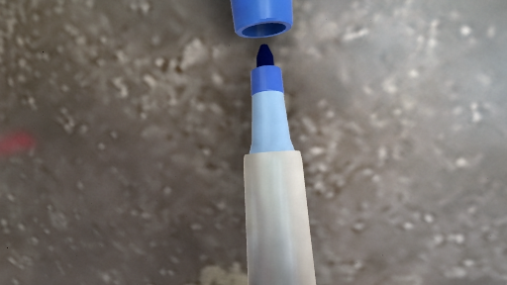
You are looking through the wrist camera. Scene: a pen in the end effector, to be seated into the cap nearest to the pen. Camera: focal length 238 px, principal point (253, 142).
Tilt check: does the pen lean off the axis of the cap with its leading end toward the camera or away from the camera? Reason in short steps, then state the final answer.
If it were straight, the pen would be seen about 78° from end-on
It's seen about 62° from end-on
Its tail end leans 78 - 62 = 16° toward the camera, so its leading end points away from the camera
Answer: away

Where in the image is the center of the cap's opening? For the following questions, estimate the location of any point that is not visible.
(263, 30)

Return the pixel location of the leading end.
(263, 44)

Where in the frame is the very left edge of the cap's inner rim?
(241, 33)

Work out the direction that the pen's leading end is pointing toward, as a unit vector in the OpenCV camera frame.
[-0.07, -0.99, 0.11]

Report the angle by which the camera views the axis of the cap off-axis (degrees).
75°

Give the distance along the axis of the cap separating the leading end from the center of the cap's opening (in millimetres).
3.9 mm

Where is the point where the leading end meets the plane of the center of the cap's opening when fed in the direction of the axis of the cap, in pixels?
(262, 28)

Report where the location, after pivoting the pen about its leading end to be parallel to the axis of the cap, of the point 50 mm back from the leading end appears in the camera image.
(279, 227)

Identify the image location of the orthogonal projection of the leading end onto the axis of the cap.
(265, 46)

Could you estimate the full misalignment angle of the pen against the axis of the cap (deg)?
16°
